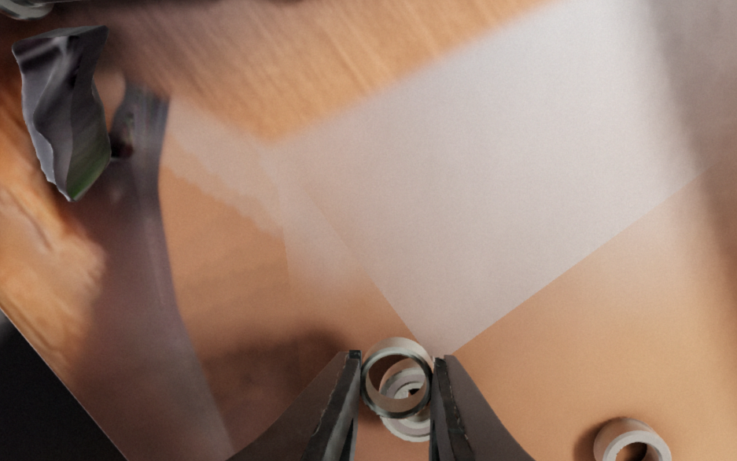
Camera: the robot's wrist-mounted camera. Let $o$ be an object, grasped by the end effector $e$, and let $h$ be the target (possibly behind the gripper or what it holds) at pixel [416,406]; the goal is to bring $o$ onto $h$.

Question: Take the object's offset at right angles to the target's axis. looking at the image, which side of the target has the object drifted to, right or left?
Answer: left
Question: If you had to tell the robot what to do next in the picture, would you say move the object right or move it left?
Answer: I'd say move it right.
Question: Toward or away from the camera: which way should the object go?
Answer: Away from the camera
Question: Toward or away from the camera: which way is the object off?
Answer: Toward the camera
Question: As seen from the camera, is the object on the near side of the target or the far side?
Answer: near
